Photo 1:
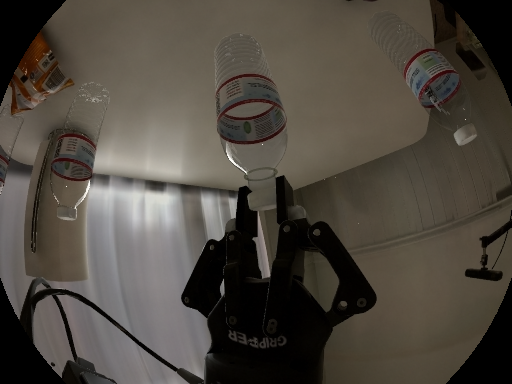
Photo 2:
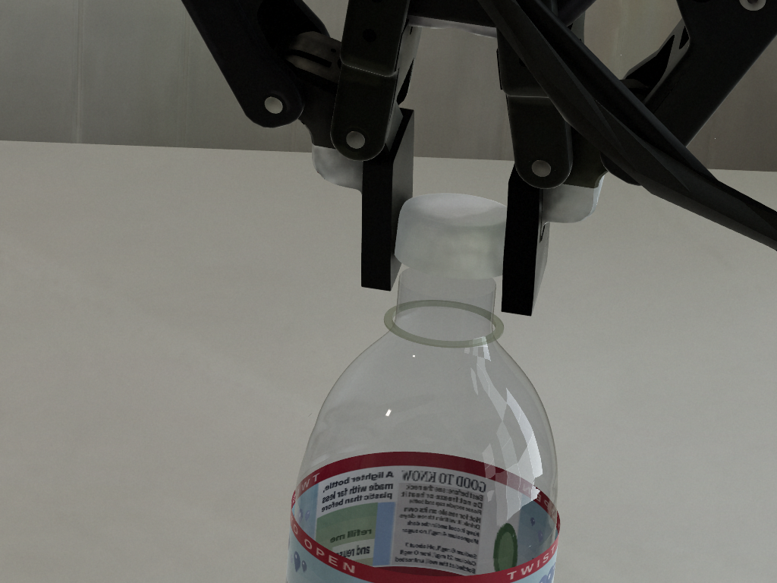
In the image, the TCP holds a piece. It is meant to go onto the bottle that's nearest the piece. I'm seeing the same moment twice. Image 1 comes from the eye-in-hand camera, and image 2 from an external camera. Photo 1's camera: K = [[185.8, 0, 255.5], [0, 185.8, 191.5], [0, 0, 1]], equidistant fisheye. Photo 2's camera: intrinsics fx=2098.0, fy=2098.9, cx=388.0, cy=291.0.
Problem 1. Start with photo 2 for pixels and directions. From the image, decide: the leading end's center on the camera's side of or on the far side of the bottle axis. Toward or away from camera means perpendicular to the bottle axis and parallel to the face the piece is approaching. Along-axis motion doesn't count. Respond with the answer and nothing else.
far side
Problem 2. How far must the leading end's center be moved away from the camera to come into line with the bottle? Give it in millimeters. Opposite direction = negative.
-2.9
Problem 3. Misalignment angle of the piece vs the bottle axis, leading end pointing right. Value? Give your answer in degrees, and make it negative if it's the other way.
-1
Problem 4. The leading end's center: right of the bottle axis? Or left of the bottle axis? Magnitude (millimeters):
right, 1.2 mm
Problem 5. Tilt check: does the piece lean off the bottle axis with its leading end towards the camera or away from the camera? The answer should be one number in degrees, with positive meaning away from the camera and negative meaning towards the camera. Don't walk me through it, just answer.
-1
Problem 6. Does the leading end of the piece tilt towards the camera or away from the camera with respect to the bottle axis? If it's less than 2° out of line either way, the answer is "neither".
neither
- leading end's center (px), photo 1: [264, 193]
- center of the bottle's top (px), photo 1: [263, 186]
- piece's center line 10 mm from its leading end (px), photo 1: [266, 205]
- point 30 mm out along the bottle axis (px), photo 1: [269, 224]
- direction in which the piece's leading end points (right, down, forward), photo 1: [-0.15, -0.96, 0.25]
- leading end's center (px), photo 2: [454, 258]
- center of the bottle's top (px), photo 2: [447, 280]
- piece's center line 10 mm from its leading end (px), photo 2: [458, 217]
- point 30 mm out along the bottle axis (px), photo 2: [458, 155]
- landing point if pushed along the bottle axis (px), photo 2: [453, 276]
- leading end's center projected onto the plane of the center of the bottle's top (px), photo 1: [263, 187]
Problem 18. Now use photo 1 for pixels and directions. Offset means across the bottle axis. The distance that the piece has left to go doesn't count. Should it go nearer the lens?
Yes
